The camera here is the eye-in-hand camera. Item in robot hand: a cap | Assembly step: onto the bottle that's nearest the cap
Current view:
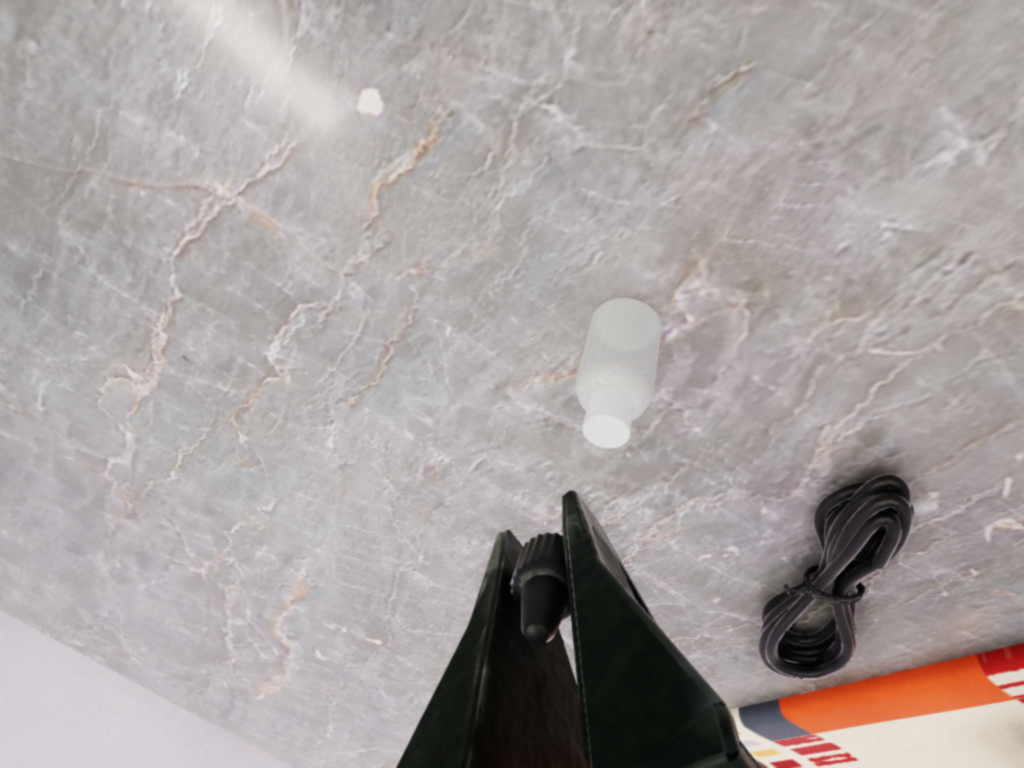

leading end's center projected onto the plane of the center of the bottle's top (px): [578, 447]
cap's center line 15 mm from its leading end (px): [544, 602]
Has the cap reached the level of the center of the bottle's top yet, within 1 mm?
no
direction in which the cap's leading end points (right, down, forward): [0.17, -0.30, 0.94]
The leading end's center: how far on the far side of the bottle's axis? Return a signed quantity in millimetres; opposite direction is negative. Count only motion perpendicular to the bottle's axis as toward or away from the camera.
7.6
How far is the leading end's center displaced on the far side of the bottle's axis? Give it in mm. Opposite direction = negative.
7.6
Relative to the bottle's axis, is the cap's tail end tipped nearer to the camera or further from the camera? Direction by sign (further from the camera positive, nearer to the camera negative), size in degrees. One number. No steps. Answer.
-25
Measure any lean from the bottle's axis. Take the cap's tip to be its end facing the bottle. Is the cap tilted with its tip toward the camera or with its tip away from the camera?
It's tilted 25° with its tip away from the camera.
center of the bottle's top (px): [606, 431]
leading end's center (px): [552, 563]
